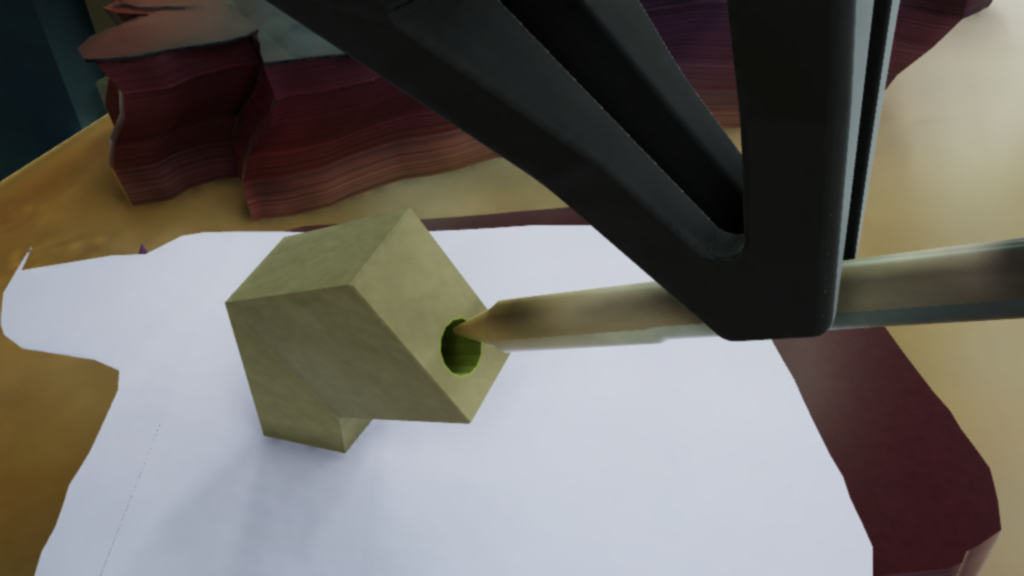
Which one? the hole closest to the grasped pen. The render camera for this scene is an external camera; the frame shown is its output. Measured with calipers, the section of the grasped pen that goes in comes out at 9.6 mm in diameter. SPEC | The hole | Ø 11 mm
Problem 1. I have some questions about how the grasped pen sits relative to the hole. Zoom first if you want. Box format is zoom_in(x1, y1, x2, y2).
zoom_in(340, 220, 530, 410)
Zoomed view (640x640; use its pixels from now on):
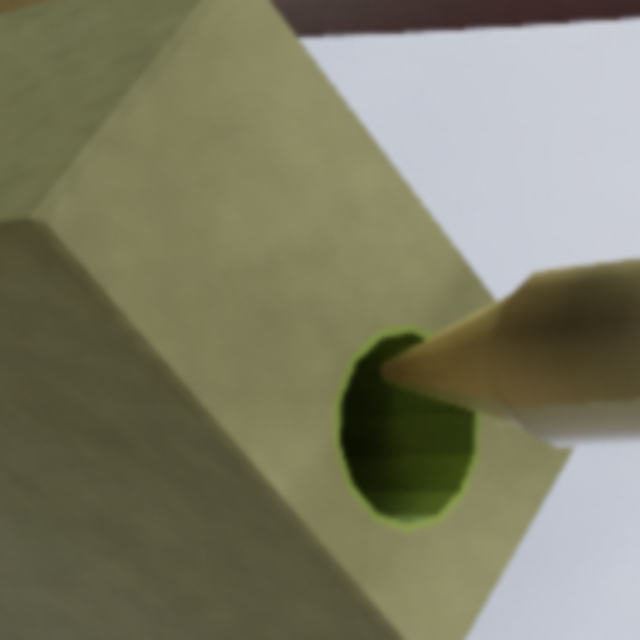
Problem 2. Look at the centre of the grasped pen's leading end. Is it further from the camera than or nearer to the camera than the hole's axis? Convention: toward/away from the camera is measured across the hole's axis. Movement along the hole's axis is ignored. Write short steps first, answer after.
Leading end at [388, 372], hole at [409, 427]
Gap along the axis ≈ 0.7 mm
Pushed straight in, it lands at [379, 373]
Its miss has a component of 27.3 px nearer to the camera
Scale that way ≈ 12.55 px/mm
Offset = 27.3 / 12.55 = 2.2 mm
So: Nearer
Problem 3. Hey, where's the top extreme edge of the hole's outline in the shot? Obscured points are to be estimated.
[404, 332]
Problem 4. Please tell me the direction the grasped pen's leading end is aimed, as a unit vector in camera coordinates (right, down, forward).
[-0.74, 0.10, 0.67]
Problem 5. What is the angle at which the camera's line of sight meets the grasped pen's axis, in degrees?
43 deg
